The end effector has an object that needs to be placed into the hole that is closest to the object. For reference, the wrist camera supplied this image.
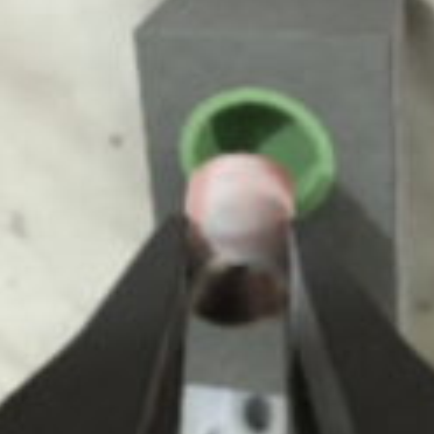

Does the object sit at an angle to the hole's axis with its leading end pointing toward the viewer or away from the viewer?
Toward

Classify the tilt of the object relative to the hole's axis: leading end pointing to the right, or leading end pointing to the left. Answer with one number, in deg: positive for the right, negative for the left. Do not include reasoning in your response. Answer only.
-17
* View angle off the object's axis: 46 degrees
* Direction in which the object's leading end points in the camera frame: [0.05, -0.54, 0.84]
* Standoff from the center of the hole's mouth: 9.7 mm
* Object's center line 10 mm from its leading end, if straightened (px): [222, 232]
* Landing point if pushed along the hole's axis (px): [255, 157]
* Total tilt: 20 degrees
